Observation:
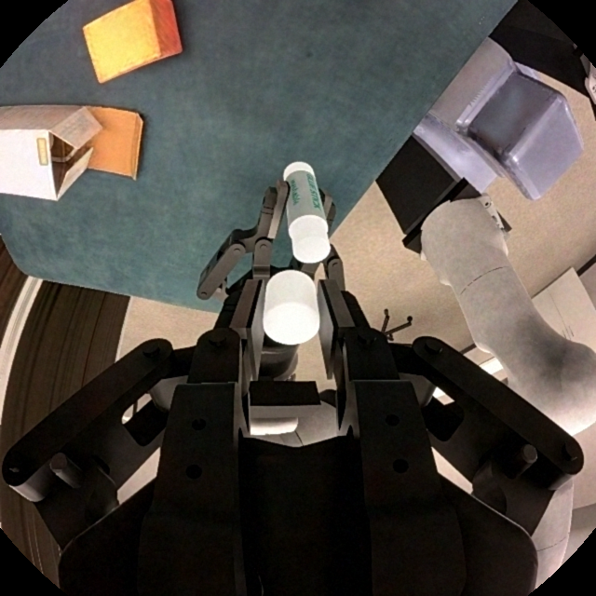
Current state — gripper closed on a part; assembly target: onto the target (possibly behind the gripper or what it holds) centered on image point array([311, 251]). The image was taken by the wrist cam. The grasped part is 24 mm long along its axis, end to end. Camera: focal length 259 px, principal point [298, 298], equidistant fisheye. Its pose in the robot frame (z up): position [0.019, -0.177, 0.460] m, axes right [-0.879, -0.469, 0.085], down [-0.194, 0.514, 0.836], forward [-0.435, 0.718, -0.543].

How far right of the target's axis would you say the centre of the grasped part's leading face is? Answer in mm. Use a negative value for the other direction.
-13
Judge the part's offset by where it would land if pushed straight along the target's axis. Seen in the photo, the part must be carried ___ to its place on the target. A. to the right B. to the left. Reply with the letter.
A
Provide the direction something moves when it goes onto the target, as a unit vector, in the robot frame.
[0.00, 0.00, -1.00]
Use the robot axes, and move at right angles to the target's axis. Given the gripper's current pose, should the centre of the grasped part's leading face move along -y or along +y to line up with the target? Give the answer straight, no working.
-y
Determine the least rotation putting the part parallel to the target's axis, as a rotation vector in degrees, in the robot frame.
[-16, -12, 0]
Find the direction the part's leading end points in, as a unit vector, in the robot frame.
[-0.20, 0.28, -0.94]
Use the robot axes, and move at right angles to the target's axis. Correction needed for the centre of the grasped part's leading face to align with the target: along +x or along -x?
-x
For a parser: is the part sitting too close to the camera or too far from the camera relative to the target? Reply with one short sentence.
It is too close to the camera.
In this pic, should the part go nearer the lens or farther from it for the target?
Farther
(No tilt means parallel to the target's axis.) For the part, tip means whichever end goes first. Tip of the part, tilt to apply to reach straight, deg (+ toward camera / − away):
20°
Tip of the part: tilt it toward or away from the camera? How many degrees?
Toward, 20°
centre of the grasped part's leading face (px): [290, 291]
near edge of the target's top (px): [310, 237]
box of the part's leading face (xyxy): [266, 270, 315, 310]
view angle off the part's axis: 35 degrees
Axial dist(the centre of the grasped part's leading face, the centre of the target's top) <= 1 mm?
no
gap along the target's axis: 26 mm
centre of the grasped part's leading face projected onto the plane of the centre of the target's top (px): [287, 251]
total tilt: 20 degrees
